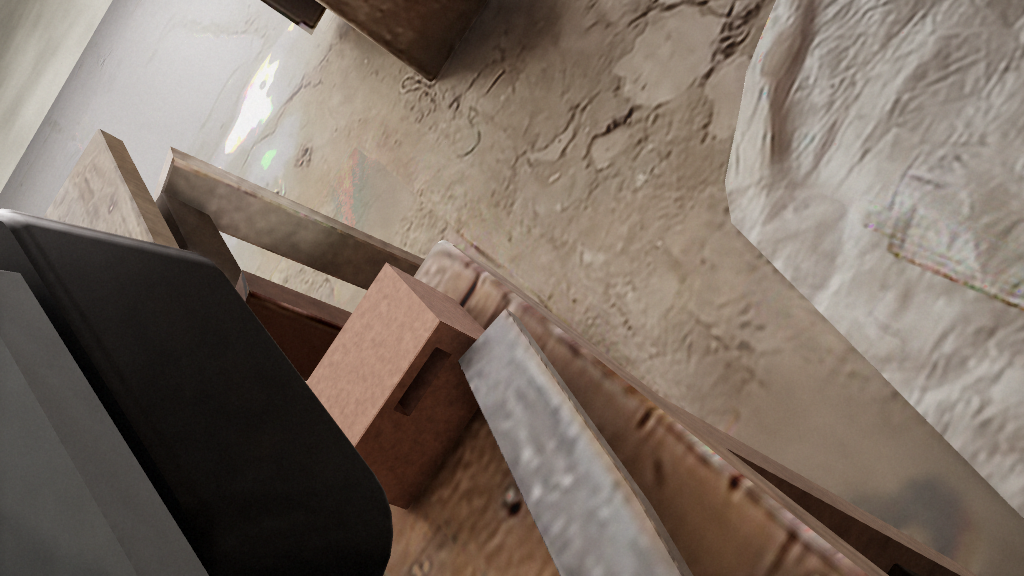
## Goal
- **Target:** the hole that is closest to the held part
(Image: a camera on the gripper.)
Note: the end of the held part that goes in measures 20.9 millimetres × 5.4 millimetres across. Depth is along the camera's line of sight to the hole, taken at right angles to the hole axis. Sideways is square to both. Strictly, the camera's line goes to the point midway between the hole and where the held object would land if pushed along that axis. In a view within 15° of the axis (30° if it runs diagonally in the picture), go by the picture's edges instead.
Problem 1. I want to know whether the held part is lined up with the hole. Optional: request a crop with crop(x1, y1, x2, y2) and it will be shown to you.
crop(340, 210, 700, 570)
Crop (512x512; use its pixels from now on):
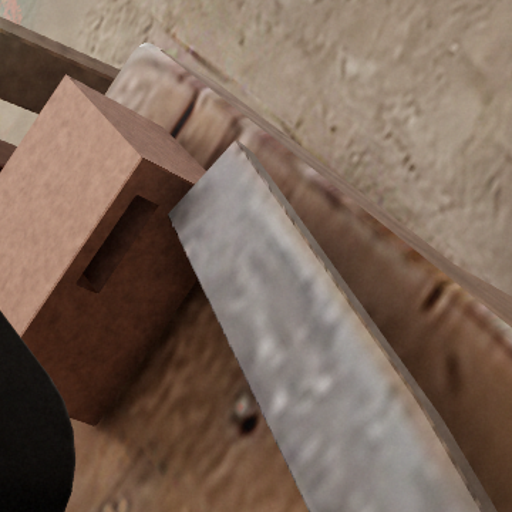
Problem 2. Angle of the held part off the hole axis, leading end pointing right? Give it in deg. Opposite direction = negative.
8
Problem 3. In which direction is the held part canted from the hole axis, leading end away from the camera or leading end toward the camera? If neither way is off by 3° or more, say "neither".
away
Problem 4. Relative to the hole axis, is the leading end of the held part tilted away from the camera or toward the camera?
away
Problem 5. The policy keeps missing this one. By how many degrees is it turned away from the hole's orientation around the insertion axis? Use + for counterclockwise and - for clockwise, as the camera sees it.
-8°
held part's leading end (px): (210, 180)
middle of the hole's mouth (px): (117, 244)
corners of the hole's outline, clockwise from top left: (136, 194), (159, 205), (98, 294), (74, 284)
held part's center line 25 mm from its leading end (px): (248, 246)
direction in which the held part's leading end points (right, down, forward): [-0.29, -0.43, 0.85]
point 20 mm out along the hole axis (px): (158, 297)
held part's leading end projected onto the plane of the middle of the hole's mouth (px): (204, 174)
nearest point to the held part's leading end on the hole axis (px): (122, 251)
